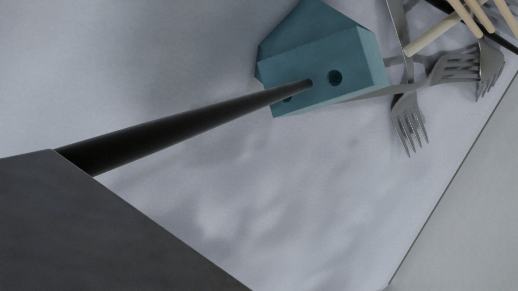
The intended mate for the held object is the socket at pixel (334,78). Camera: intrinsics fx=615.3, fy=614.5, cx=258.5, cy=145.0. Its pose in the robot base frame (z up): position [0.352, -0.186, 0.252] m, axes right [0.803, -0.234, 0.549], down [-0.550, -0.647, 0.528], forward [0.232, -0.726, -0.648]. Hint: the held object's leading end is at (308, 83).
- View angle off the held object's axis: 15°
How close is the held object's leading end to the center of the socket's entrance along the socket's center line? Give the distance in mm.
Hard to tell from nearly end-on: roughly 0 to 23 mm. A look from the side would settle it.
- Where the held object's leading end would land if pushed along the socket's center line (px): (315, 83)
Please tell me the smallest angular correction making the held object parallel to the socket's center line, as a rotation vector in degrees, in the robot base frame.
[-5, -2, -3]
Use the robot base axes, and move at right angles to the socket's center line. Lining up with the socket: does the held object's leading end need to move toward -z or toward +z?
+z
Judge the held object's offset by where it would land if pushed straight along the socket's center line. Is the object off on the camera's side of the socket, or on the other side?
the other side
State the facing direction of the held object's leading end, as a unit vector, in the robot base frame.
[0.57, -0.63, -0.52]
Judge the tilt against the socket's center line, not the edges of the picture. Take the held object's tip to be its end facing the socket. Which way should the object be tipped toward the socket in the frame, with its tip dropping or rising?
dropping
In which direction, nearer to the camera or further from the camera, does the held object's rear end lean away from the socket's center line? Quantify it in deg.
Nearer, 3°
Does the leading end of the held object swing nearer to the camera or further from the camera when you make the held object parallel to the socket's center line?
Nearer
